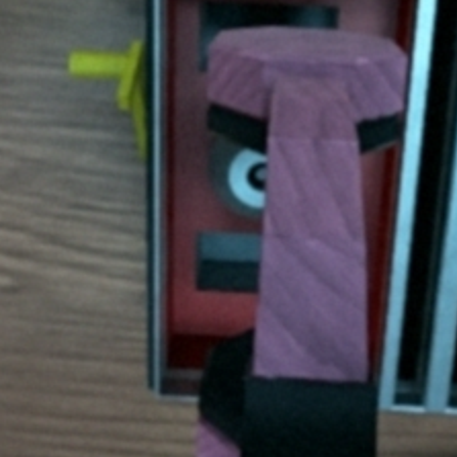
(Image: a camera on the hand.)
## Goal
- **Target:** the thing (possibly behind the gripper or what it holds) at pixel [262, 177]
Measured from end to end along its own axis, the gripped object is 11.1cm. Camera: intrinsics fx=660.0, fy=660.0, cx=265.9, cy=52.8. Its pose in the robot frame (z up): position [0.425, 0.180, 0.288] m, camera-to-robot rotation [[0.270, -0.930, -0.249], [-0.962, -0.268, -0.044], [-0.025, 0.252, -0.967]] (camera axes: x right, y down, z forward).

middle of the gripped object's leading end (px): (294, 217)
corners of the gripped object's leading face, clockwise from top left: (265, 25), (344, 29), (320, 391), (248, 386)
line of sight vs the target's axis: 25°
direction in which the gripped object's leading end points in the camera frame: [0.03, -0.17, 0.98]
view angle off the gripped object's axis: 24°
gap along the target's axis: 0.0322 m
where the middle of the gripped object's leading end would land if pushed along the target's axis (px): (292, 169)
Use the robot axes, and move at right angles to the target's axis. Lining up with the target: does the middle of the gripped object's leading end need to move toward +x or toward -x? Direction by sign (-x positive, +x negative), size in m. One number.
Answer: +0.0055
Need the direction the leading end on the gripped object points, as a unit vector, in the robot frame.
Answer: [-0.07, -0.03, -1.00]
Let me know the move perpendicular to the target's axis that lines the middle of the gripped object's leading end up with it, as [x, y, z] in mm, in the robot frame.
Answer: [-5.5, 8.8, 0.0]
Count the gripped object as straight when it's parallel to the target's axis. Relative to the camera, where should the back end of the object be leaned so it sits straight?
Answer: Away from the camera
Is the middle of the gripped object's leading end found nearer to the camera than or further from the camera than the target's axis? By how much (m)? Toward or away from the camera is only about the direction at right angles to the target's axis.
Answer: 0.0030 m nearer
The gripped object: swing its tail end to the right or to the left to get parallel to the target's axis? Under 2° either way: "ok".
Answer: ok
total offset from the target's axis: 0.0103 m
